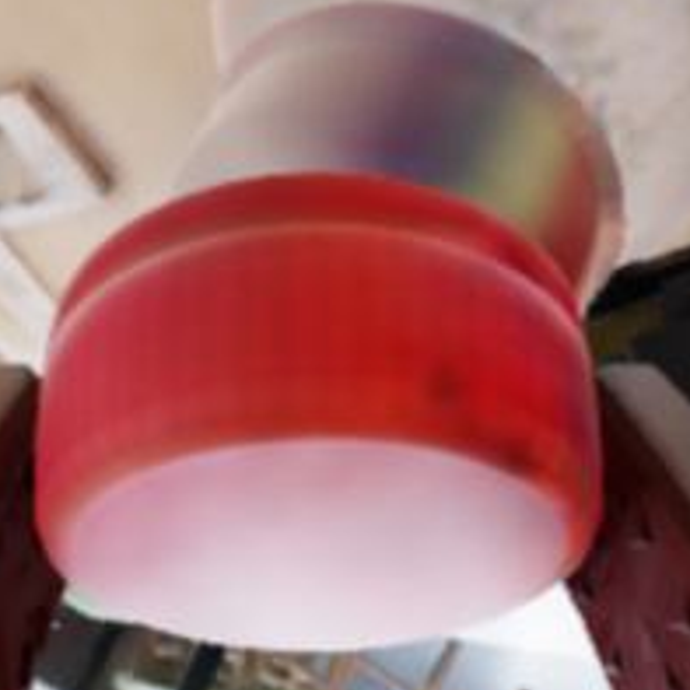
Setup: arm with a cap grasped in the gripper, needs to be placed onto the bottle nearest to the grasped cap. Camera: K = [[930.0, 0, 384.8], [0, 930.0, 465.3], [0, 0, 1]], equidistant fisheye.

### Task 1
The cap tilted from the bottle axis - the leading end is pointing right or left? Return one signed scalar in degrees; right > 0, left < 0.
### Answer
-21
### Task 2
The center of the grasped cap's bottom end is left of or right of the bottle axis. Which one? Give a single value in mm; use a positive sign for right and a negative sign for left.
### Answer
0
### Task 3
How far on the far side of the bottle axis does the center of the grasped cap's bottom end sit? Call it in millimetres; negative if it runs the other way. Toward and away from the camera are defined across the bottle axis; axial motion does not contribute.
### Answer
0
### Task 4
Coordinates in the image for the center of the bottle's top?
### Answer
[359, 290]
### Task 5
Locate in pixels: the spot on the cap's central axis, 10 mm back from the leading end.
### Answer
[318, 477]
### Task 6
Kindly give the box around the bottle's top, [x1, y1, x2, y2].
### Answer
[164, 118, 572, 423]
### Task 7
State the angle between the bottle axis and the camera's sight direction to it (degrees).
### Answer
52
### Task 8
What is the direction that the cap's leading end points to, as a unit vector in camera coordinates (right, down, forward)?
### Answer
[-0.05, -0.87, 0.50]
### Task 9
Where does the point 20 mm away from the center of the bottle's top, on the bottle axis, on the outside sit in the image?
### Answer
[263, 490]
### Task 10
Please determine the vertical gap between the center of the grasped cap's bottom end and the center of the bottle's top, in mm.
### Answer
8
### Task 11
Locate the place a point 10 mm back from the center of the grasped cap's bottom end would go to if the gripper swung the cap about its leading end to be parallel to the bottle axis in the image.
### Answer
[266, 470]
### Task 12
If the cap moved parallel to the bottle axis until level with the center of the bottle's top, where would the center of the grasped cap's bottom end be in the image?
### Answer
[354, 288]
